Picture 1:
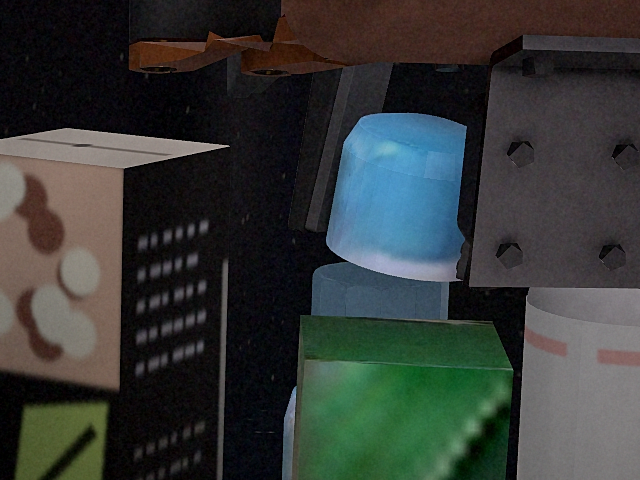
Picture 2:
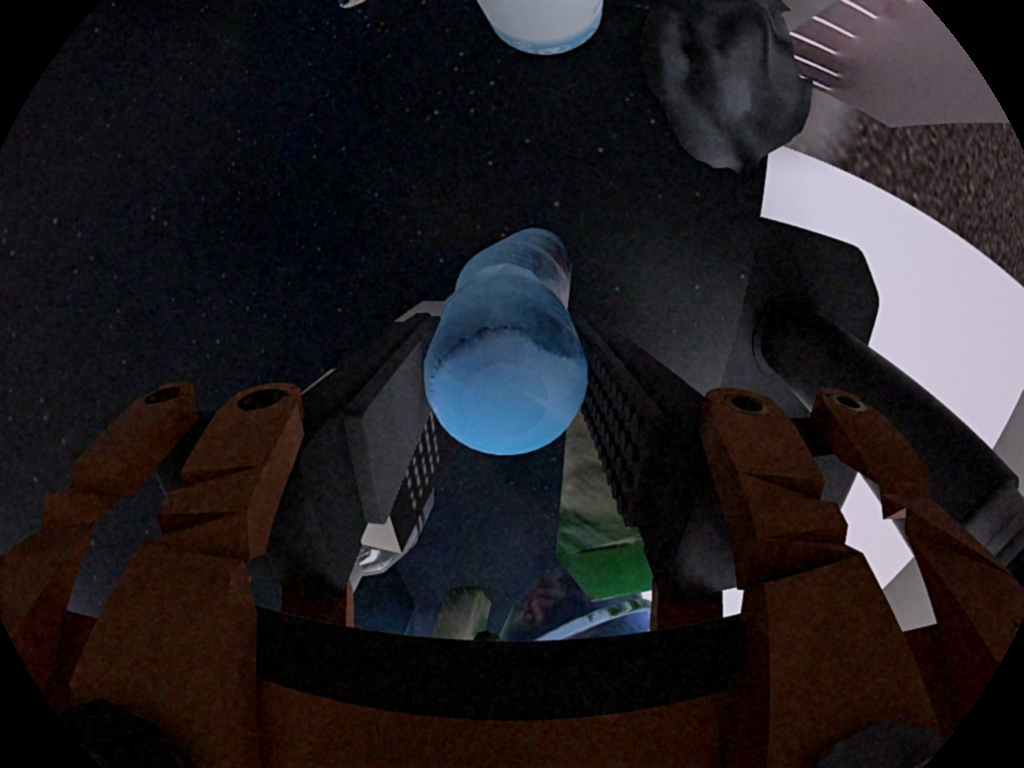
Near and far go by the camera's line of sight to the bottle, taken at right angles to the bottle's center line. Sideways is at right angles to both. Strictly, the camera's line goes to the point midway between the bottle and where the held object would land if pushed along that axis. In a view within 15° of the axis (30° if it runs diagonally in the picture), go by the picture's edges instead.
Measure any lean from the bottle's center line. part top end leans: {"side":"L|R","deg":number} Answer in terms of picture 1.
{"side":"R","deg":8}
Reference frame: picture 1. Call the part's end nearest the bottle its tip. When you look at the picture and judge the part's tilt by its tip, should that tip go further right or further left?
The tip should go further right.
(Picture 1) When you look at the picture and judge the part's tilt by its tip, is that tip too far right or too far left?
The tip is too far left.
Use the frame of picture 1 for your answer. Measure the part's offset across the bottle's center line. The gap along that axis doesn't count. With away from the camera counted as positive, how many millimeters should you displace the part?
3.0 mm
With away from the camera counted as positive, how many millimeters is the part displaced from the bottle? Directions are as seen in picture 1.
-3.0 mm
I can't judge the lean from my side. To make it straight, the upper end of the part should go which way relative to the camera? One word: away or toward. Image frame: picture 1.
away
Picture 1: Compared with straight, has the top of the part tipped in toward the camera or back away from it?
It has tipped 7 degrees in toward the camera.
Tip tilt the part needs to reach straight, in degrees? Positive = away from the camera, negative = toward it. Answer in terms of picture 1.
-7°
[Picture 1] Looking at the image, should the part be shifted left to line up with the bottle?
Yes
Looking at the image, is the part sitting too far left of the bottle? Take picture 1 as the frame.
No
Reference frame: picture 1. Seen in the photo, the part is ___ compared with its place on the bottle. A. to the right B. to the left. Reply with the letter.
A
